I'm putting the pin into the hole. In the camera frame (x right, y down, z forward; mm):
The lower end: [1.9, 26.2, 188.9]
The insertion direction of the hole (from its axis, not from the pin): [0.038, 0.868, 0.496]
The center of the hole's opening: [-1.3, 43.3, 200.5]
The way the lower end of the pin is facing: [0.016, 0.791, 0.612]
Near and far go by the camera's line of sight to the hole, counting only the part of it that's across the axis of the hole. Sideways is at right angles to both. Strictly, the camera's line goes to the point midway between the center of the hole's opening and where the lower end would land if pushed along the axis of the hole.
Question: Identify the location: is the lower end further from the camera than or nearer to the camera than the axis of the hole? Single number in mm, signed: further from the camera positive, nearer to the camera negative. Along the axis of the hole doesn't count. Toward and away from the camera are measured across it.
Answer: -2
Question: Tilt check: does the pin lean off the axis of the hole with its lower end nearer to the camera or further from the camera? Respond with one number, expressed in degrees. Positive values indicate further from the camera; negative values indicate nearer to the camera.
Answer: 8
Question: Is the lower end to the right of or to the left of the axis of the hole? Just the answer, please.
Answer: Right
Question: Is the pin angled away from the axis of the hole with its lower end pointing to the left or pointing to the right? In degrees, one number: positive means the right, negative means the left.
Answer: -1
